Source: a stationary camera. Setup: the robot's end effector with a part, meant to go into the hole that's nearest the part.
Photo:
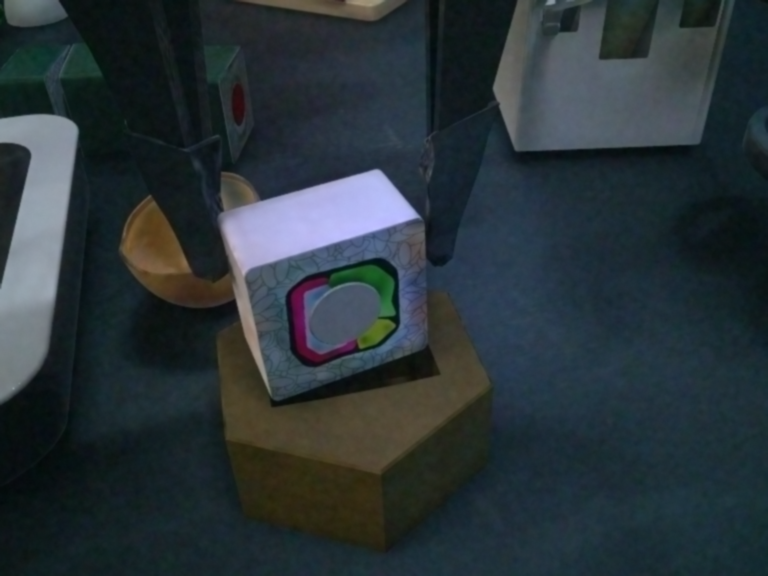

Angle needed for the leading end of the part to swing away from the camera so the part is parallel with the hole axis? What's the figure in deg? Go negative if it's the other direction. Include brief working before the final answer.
If it were straight, the part would be seen about 48° from end-on
It's seen about 46° from end-on
Its top leans 48 - 46 = 2° closer to the camera, so its leading end points farther from the camera
Answer: -2
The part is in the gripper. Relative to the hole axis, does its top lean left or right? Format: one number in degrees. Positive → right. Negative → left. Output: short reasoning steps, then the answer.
Leading end at (335, 344)
30 mm back along its center line: (321, 240)
If it were straight, that would be at (325, 237)
The difference has a component of 3.6 px left
At about 4.89 px/mm, that's 3.6 / 4.89 = 0.7 mm
Its top leans asin(0.7 / 30) = 1° that way, so its leading end points right
Answer: -1
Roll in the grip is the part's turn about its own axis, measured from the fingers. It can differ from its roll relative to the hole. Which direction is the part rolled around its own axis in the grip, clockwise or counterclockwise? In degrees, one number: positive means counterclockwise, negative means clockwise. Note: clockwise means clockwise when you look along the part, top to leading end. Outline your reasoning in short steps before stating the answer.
Across its leading end, its midline runs from (258, 370) to (408, 319)
Square in the fingers, that would run from (256, 350) to (415, 339)
So it's rolled about 21° counterclockwise
Answer: 21
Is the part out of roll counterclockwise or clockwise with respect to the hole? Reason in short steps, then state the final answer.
Across its leading end, its midline runs from (258, 370) to (408, 319)
Matched to the hole, that would run from (256, 360) to (413, 328)
So it's rolled about 10° counterclockwise
Answer: counterclockwise
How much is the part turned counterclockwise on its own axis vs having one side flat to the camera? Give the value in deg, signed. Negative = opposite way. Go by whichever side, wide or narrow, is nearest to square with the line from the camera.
15
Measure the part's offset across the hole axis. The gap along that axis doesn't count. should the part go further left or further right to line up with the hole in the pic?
further right
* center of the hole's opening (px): (347, 356)
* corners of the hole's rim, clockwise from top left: (260, 339), (414, 311), (441, 376), (271, 409)
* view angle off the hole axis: 46°
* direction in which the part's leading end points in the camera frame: [0.06, 0.76, 0.65]
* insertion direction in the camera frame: [0.03, 0.78, 0.62]
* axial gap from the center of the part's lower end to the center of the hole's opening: 4.3 mm
